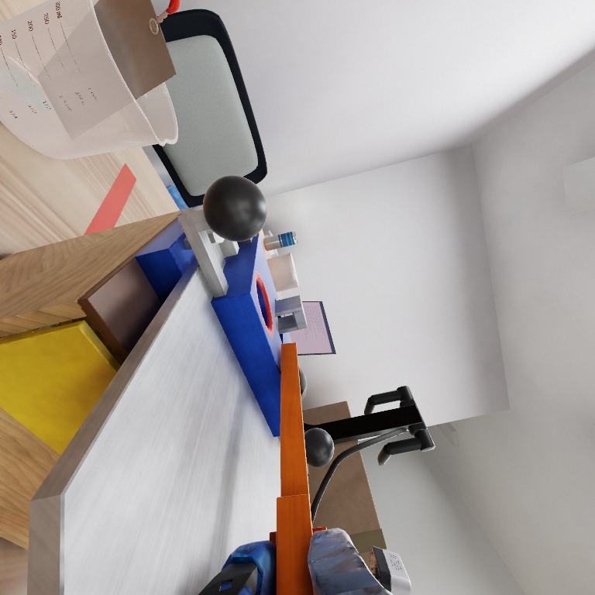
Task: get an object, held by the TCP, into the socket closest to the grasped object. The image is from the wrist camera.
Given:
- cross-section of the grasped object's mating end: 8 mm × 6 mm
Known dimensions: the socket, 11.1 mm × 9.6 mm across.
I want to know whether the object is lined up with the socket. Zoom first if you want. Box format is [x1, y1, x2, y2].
[240, 280, 350, 390]
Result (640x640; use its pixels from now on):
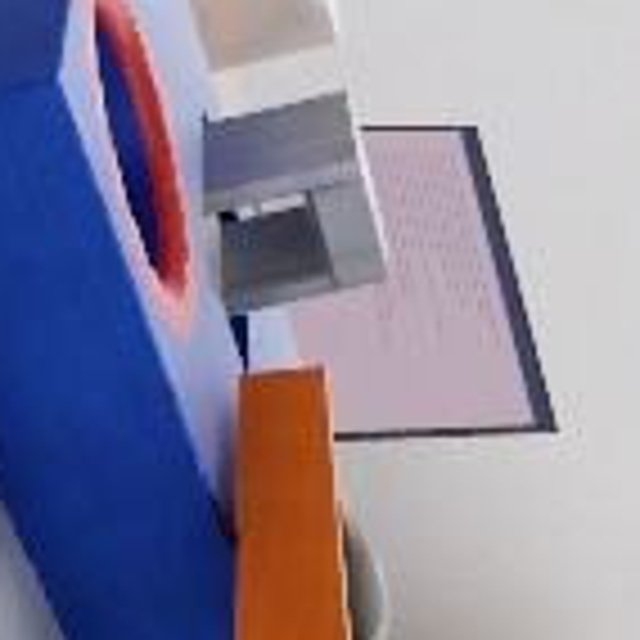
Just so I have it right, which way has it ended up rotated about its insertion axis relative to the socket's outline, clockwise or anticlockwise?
Clockwise
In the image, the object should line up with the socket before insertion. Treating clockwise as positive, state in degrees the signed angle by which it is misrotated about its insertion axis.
+9°
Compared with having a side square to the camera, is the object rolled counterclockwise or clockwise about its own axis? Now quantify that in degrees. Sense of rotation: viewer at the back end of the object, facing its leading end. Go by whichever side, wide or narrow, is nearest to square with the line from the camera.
Counterclockwise, 3 degrees
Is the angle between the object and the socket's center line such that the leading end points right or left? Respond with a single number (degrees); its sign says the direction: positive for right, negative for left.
1
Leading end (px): (284, 388)
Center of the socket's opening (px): (261, 246)
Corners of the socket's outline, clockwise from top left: (196, 220), (304, 195), (326, 271), (220, 295)
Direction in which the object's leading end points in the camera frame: [-0.06, -0.50, 0.86]
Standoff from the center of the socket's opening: 23 mm
